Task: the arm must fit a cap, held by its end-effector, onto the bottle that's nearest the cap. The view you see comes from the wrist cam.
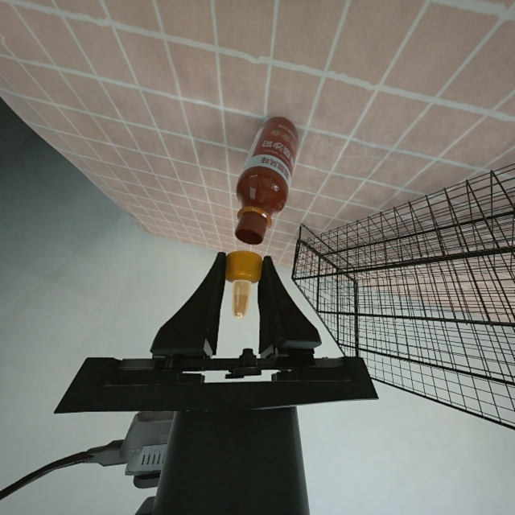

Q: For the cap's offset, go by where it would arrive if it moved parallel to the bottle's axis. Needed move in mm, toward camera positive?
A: 16.0 mm

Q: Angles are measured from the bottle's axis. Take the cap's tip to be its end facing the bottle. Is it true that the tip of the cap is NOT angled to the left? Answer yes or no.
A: no

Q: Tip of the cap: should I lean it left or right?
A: Right.
